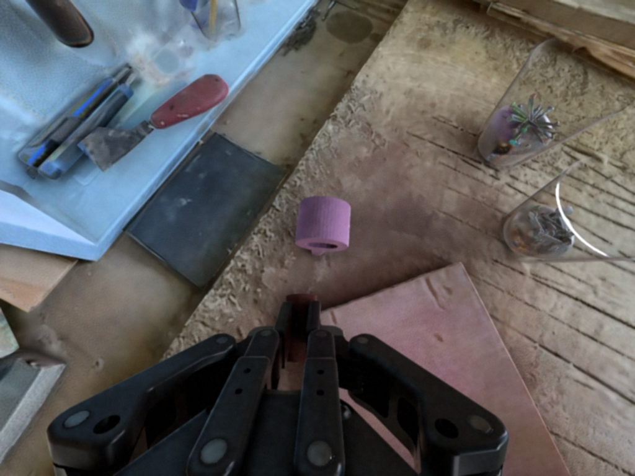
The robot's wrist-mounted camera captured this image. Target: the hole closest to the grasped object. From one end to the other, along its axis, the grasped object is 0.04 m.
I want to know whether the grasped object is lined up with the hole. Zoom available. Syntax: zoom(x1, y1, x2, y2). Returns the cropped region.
zoom(160, 190, 370, 400)
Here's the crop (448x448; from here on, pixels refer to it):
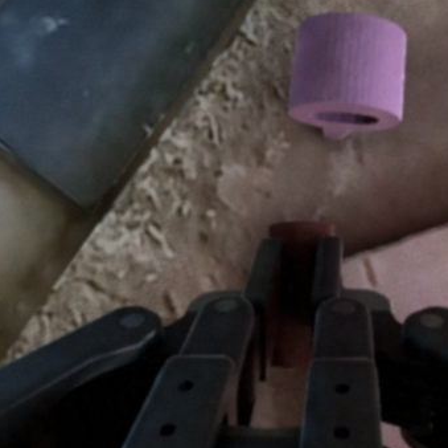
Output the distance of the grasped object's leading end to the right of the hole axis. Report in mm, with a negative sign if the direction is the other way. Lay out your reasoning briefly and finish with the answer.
Leading end at (301, 222), hole at (344, 118)
Gap along the axis ≈ 35.9 mm
Pushed straight in, it lands at (312, 110)
Its miss has a component of 32.1 px to the left
Scale that way ≈ 3.01 px/mm
Offset = 32.1 / 3.01 = 10.7 mm
=> -10.7
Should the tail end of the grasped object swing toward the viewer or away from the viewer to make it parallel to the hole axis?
Away
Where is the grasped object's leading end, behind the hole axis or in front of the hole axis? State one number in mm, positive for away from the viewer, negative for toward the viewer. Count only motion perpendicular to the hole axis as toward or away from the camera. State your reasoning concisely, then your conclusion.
Leading end at (301, 222), hole at (344, 118)
Gap along the axis ≈ 35.9 mm
Pushed straight in, it lands at (312, 110)
Its miss has a component of 5.1 px toward the viewer
Scale that way ≈ 0.73 px/mm
Offset = 5.1 / 0.73 = 7.0 mm
=> -7.0
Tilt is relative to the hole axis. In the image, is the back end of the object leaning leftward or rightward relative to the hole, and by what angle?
Rightward, 5°
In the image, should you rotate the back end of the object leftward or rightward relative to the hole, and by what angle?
Leftward, 5°
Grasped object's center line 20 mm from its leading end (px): (299, 292)
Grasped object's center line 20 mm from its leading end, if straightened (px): (294, 291)
